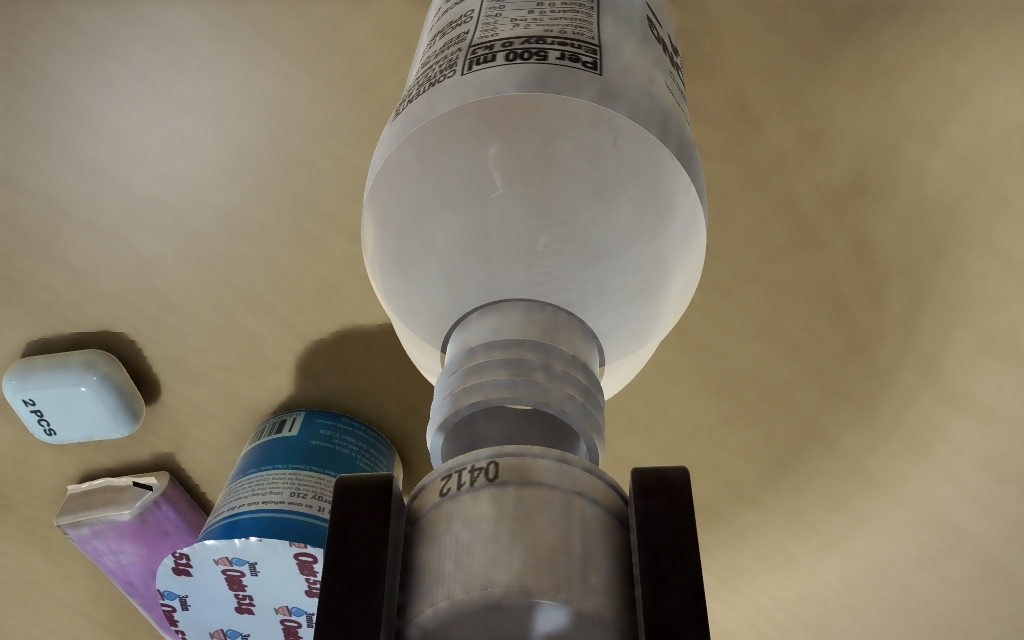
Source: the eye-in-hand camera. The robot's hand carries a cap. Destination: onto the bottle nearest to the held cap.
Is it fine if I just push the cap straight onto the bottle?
Not yet. Tilt the cap's back end 2° to the left and 5° further from the camera, pivoting on its leading end. Move the cap 1.5 mm to the left. Then guide it straight on.

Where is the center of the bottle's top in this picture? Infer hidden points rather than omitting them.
(514, 458)

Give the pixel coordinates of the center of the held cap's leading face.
(519, 531)

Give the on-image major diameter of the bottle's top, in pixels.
170

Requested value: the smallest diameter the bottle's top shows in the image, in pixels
115

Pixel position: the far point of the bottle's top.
(510, 513)

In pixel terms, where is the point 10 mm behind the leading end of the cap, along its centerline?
(518, 590)

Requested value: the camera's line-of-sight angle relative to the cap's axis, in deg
47

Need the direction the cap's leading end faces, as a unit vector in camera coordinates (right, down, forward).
[0.02, -0.57, 0.82]

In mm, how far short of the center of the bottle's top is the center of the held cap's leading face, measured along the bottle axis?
13.3 mm

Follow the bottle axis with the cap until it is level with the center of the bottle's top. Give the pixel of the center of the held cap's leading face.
(524, 459)

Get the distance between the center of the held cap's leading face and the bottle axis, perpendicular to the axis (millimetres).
1.5
